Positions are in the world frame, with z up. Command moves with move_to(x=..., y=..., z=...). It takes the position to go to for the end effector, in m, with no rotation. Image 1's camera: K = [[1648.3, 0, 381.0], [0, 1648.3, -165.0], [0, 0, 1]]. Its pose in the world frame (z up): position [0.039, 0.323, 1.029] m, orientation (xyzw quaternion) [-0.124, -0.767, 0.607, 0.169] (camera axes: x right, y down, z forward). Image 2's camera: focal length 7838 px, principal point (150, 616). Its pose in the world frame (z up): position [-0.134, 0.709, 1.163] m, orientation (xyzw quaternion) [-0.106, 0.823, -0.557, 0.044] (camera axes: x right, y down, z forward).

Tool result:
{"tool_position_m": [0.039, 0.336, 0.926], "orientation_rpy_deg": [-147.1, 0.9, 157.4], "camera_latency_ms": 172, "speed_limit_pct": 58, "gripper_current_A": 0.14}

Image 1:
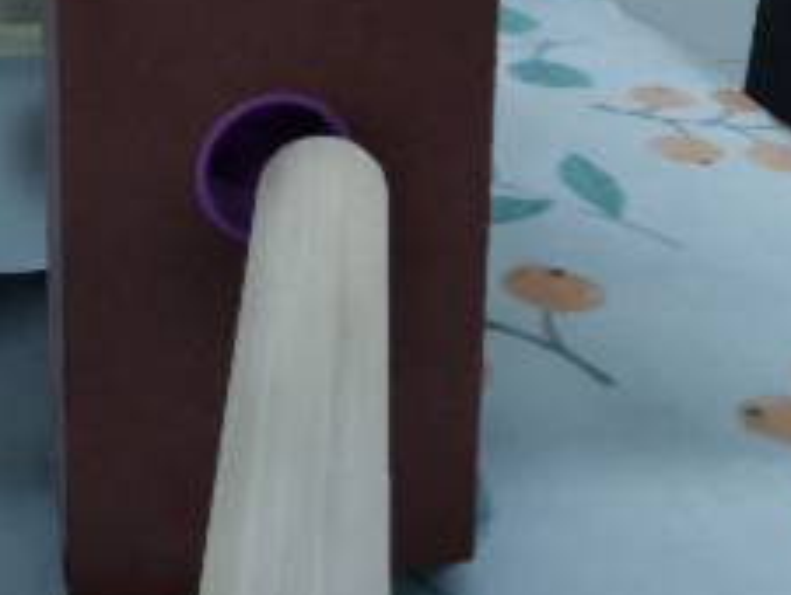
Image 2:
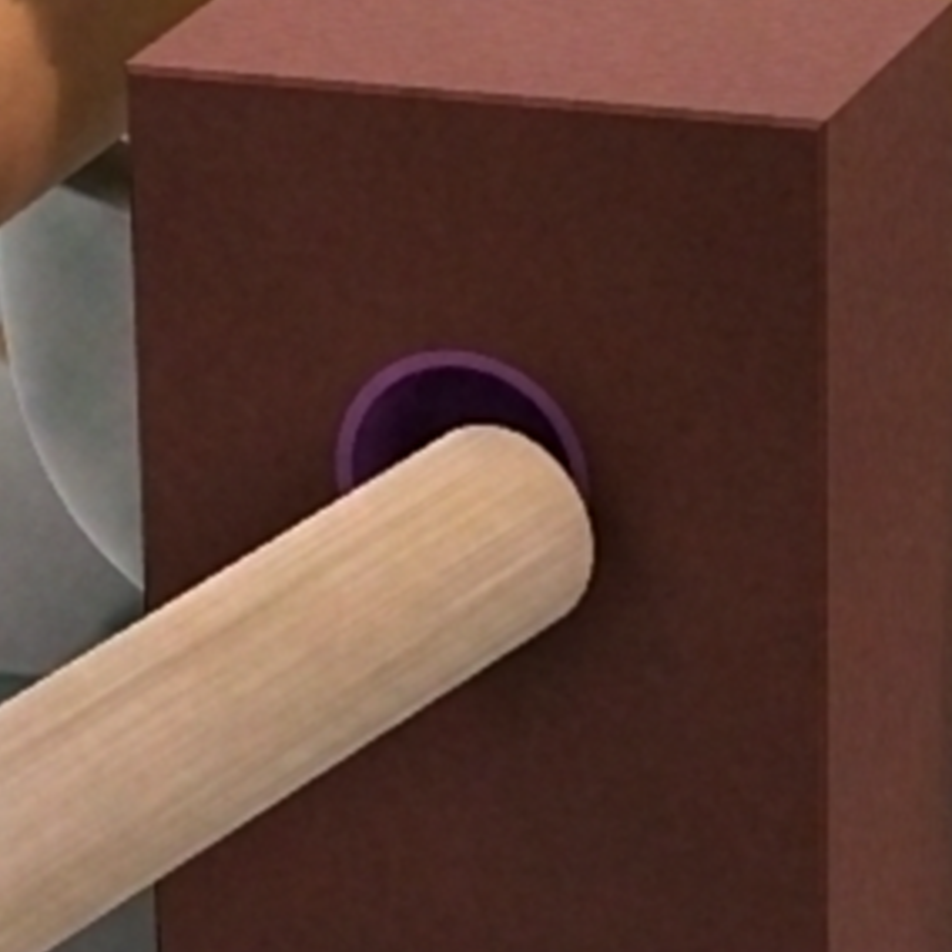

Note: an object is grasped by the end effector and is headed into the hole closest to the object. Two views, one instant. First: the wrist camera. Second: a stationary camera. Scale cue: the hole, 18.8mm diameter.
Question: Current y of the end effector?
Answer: 0.336

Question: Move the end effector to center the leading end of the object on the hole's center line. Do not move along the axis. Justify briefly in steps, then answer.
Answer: Now at [0.039, 0.336, 0.926]
Move by [0.005, -0.001, 0.001]
x: 0.039 + 0.005 = 0.044
y: 0.336 - 0.001 = 0.335
z: 0.926 + 0.001 = 0.927
So: move_to(x=0.044, y=0.335, z=0.927)

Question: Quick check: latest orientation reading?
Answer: [-147.1, 0.9, 157.4]
